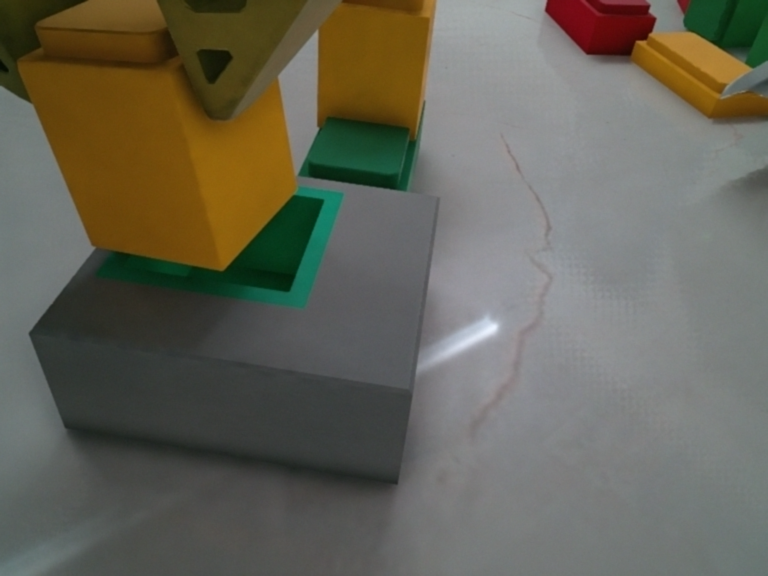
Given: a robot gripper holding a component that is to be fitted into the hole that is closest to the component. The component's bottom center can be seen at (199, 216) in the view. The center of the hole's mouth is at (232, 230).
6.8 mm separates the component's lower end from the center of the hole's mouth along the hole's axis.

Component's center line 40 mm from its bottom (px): (144, 25)
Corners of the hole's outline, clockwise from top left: (185, 178), (325, 199), (289, 292), (122, 266)
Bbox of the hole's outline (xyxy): [122, 178, 325, 292]
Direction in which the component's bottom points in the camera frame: [0.07, 0.78, 0.62]
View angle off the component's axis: 61°
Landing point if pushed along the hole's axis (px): (202, 242)
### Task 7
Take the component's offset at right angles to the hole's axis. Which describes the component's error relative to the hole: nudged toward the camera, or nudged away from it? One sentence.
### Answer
It's nudged toward the camera.
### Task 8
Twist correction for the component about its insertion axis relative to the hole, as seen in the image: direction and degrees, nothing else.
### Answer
counterclockwise 13°
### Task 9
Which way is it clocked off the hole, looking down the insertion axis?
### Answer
Clockwise
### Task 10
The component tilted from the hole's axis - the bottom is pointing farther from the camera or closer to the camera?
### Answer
Closer
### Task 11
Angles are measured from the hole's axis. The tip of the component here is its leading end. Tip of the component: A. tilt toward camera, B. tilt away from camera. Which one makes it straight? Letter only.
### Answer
B
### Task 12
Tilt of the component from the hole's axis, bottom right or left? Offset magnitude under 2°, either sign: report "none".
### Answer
Right
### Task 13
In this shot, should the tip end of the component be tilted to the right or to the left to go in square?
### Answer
It should be tilted to the left.
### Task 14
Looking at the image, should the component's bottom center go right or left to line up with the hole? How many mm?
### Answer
Right, 7 mm
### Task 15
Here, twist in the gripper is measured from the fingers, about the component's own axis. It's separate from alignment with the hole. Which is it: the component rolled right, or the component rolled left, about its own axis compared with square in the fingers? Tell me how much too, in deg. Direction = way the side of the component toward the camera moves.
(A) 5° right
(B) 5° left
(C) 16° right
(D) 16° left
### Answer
B
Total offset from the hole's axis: 8 mm
